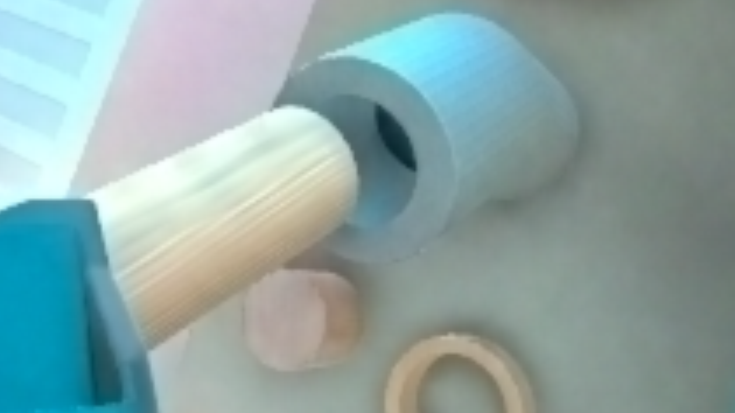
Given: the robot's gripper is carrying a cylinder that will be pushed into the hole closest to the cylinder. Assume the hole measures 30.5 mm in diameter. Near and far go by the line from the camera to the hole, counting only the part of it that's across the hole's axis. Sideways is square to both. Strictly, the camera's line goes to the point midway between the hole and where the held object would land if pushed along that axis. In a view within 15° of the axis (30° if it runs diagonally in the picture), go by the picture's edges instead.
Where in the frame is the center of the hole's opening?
(354, 161)
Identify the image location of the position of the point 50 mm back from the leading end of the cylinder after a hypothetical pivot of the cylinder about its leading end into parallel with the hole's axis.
(157, 248)
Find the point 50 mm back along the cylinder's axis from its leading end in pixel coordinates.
(147, 255)
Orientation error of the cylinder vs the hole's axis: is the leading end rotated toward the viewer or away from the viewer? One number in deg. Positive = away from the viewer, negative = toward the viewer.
-4
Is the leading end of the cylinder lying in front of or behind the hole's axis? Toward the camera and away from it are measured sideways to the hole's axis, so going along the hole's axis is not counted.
Behind
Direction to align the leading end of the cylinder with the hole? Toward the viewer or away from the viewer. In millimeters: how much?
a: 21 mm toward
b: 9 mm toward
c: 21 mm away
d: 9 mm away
b
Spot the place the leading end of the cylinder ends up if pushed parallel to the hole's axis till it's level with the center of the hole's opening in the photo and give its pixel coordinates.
(317, 161)
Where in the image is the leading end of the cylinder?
(302, 170)
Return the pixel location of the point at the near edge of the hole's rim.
(406, 132)
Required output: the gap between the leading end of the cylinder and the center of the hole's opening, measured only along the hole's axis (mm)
7 mm
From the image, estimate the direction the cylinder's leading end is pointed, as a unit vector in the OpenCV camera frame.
[0.61, -0.22, 0.76]
